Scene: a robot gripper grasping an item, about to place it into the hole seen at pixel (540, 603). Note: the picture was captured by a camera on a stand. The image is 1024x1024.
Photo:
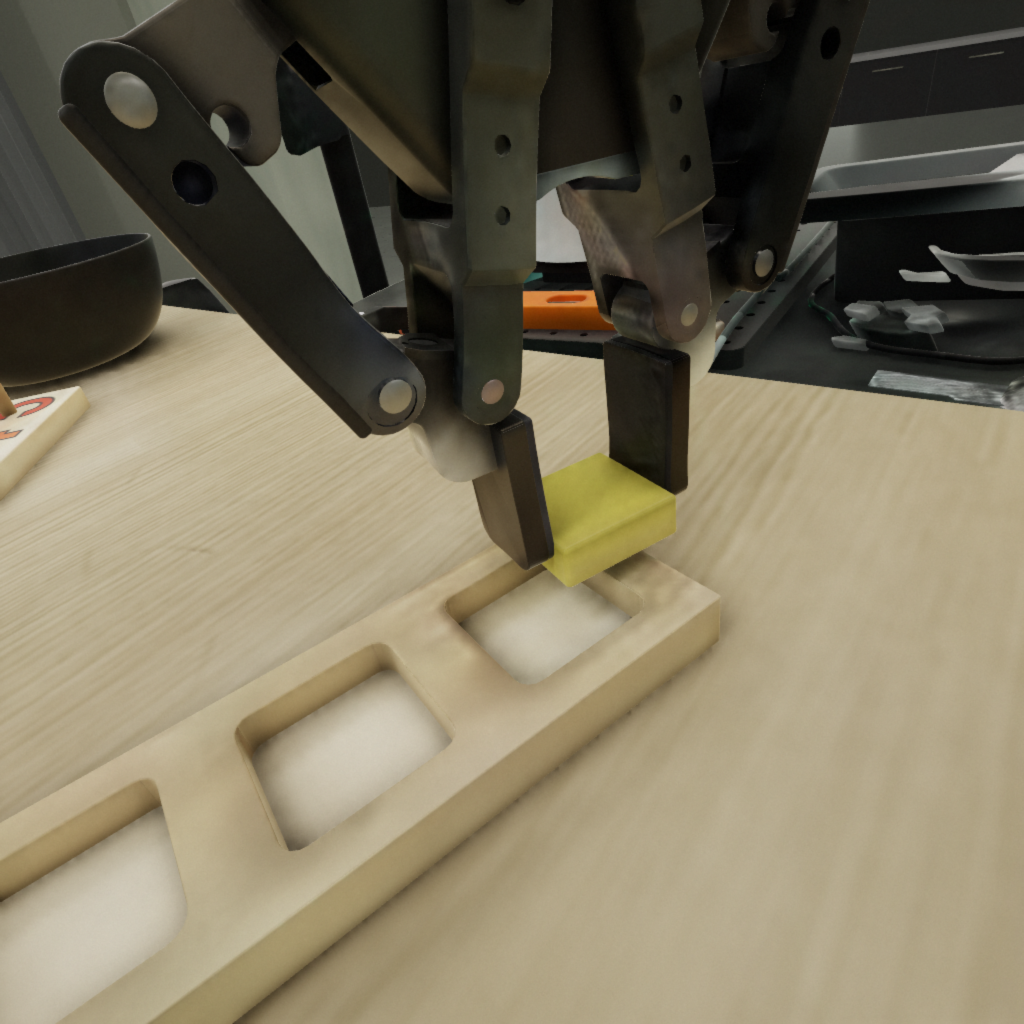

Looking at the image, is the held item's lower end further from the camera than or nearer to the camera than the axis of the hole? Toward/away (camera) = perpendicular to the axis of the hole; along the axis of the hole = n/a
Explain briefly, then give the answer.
Bottom at x=587, y=532, hole at x=540, y=603
Gap along the axis ≈ 5.8 mm
Pushed straight in, it lands at x=589, y=550
Its miss has a component of 45.5 px further from the camera
Scale that way ≈ 2.68 px/mm
Offset = 45.5 / 2.68 = 17.0 mm
Answer: Further
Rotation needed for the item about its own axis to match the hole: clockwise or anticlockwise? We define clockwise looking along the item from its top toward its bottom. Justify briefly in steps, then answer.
Across its bottom, its midline runs from x=533, y=559 to x=638, y=507
Matched to the hole, that would run from x=537, y=562 to x=633, y=505
So it's rolled about 6° clockwise
Answer: Anticlockwise
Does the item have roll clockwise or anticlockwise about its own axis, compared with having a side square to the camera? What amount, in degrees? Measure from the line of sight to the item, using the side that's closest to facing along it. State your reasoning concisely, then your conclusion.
Across its bottom, its midline runs from x=533, y=559 to x=638, y=507
Square to the camera, that would run from x=524, y=538 to x=652, y=525
So it's rolled about 32° anticlockwise
Answer: 32 deg anticlockwise
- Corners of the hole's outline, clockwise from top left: x=436, y=603, x=551, y=536, x=652, y=602, x=526, y=691
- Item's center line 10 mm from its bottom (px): x=584, y=498
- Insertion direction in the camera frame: [0.15, 0.82, 0.55]
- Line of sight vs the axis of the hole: 48 deg
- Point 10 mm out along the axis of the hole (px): x=534, y=570
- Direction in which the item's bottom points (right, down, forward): [0.15, 0.82, 0.55]
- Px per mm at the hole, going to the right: 4.3
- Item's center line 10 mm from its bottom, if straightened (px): x=584, y=498
